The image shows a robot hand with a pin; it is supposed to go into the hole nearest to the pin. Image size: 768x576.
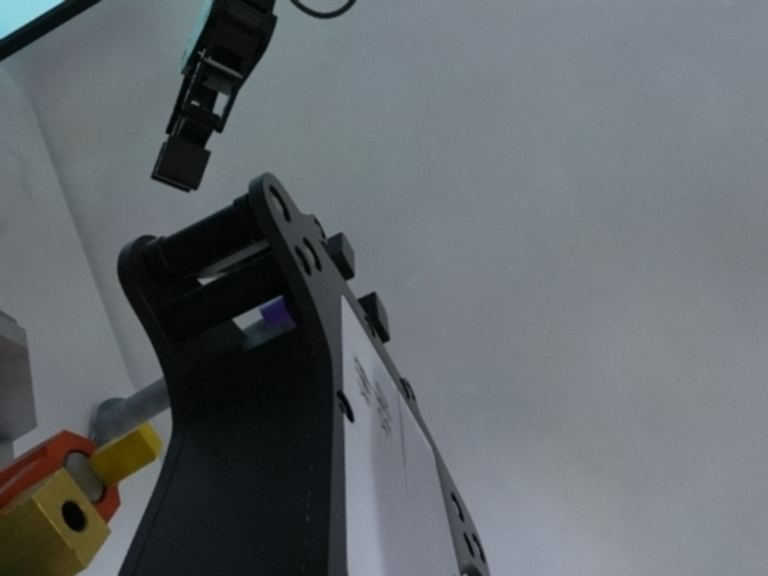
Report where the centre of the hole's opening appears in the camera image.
(74, 515)

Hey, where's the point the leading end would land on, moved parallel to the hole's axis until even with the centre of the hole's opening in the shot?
(28, 475)

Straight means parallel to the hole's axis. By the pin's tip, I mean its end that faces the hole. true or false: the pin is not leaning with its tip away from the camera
true

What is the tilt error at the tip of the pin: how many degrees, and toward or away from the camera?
7° toward the camera

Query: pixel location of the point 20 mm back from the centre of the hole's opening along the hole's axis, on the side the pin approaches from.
(136, 477)

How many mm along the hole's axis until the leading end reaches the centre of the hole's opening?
22 mm

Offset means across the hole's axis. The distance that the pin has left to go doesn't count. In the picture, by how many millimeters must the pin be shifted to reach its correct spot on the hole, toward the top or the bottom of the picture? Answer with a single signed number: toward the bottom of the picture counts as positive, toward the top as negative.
+16 mm

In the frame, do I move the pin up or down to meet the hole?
down

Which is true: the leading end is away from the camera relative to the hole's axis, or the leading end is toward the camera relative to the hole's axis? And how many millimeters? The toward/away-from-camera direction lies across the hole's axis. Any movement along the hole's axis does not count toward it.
toward, 8 mm

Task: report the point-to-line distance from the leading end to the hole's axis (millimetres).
18 mm
